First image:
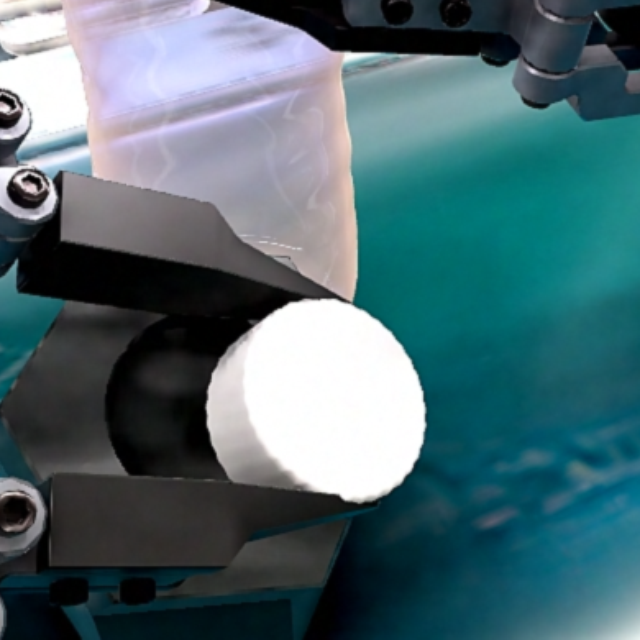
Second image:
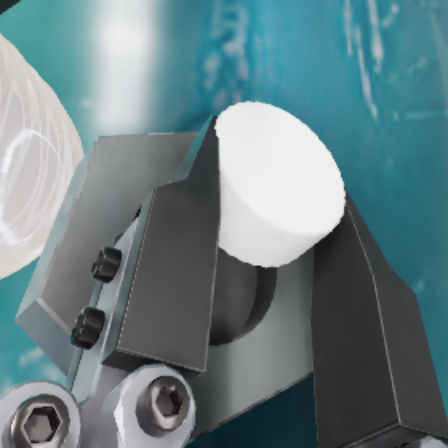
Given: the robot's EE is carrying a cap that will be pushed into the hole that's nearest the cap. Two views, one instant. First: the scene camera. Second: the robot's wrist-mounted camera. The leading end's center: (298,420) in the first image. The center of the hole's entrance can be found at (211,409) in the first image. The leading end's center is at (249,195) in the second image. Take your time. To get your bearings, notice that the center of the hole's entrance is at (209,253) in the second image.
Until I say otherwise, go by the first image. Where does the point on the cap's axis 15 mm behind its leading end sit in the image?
(341,394)
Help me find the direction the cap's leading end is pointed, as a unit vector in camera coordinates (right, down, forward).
[-0.54, 0.41, 0.73]
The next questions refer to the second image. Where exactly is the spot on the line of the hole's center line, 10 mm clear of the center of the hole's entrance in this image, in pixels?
(231,238)
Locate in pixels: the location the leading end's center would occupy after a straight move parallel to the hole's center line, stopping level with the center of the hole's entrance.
(232,209)
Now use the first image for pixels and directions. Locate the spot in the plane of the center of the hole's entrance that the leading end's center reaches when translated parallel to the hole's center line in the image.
(281,432)
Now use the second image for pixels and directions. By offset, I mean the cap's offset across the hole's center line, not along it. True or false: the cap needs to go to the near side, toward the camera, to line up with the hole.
True
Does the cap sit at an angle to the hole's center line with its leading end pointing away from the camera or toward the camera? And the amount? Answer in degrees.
Toward, 5°
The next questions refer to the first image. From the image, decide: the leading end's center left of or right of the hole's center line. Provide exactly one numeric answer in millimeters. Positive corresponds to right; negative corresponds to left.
13.9
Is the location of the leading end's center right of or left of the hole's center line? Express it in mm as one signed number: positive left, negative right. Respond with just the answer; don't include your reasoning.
-13.9
